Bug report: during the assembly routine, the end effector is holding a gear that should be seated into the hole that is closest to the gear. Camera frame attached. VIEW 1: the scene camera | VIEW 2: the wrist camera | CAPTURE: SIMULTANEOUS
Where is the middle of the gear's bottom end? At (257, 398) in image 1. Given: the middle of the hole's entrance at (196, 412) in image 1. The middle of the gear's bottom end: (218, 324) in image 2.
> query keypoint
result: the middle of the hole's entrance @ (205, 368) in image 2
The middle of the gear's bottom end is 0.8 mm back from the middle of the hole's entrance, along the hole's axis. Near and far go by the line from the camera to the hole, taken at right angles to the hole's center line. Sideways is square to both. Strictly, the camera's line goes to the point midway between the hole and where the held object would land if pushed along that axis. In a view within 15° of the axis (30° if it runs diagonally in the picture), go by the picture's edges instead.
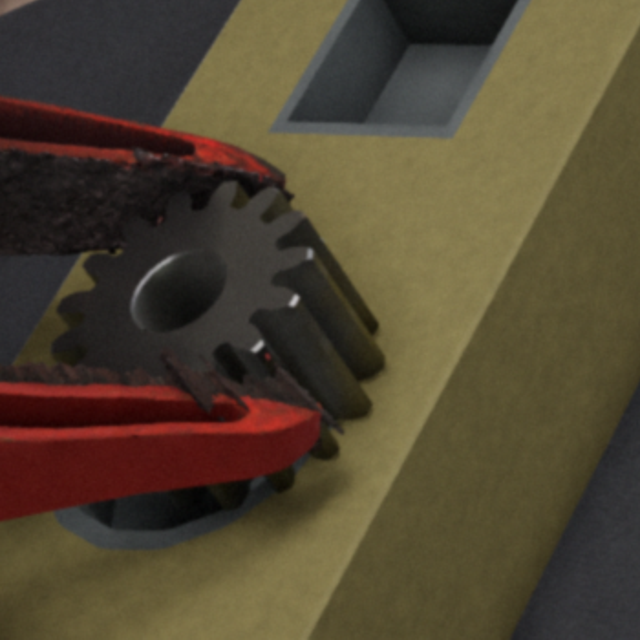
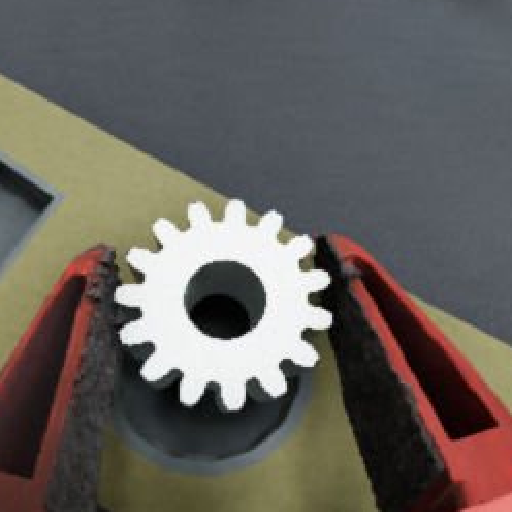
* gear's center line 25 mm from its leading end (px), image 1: (179, 291)
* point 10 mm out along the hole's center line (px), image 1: (164, 369)
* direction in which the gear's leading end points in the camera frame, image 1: [0.42, 0.65, 0.63]
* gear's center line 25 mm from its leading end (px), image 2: (225, 299)
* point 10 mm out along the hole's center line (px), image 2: (205, 363)
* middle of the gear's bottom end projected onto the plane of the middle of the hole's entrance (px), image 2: (218, 324)
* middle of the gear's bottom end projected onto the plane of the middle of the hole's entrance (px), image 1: (259, 402)
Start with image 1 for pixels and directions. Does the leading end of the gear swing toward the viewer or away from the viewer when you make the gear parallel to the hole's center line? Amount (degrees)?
toward, 1°
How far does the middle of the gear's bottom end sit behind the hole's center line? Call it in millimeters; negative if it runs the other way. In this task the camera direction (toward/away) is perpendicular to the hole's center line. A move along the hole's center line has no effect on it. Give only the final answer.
-7.0
